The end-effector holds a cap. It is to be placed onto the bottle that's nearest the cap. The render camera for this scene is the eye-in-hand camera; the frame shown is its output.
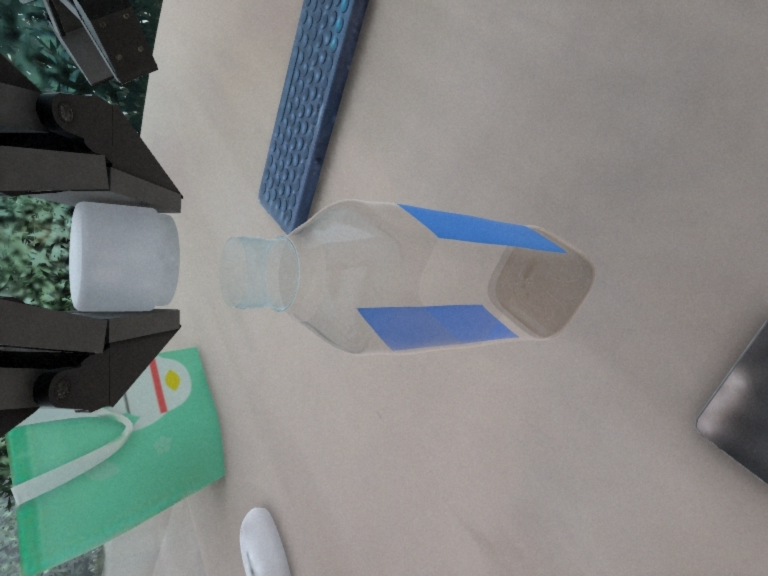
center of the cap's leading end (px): [166, 260]
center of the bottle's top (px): [237, 272]
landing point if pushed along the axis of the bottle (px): [240, 263]

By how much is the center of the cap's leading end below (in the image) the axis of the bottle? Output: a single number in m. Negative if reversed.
-0.0033

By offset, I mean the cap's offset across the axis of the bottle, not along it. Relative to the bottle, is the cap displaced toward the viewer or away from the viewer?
Toward the viewer

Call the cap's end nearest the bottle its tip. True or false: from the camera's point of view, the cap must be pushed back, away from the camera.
True
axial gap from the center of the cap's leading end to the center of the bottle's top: 0.0244 m
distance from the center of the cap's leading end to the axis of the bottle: 0.0039 m
